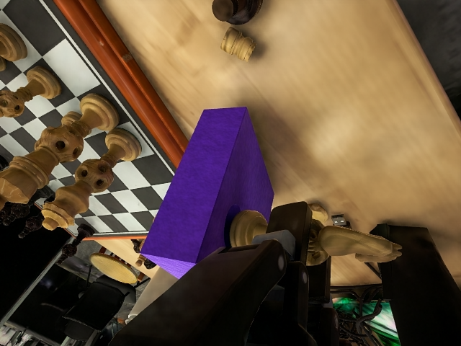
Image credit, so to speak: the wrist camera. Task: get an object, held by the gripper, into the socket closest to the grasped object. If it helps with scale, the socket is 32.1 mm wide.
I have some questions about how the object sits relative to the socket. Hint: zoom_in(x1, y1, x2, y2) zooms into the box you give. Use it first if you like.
zoom_in(160, 96, 410, 346)
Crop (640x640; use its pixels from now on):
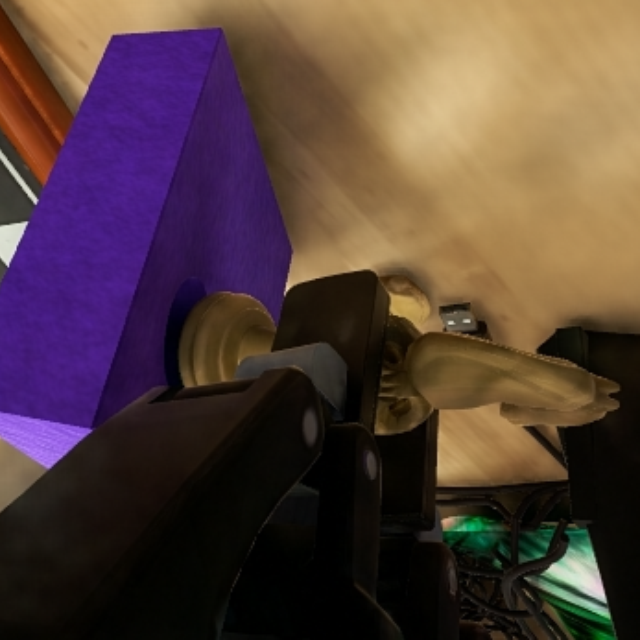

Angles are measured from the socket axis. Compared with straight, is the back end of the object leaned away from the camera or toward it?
Toward the camera

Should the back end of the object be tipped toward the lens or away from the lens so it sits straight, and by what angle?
Away from the lens, 25°

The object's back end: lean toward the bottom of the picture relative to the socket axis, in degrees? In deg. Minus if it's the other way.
-1

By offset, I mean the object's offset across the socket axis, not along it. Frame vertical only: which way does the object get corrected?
Toward the top

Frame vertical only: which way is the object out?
Toward the bottom

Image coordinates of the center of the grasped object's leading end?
[219, 352]

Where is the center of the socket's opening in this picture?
[188, 337]

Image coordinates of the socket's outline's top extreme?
[195, 277]

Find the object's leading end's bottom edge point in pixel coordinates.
[213, 415]

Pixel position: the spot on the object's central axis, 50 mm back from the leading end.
[397, 370]

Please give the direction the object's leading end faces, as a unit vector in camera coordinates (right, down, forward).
[-0.69, 0.09, 0.72]

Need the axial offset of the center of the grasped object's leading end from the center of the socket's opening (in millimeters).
8.8 mm

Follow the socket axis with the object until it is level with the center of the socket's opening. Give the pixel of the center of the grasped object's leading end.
[187, 348]
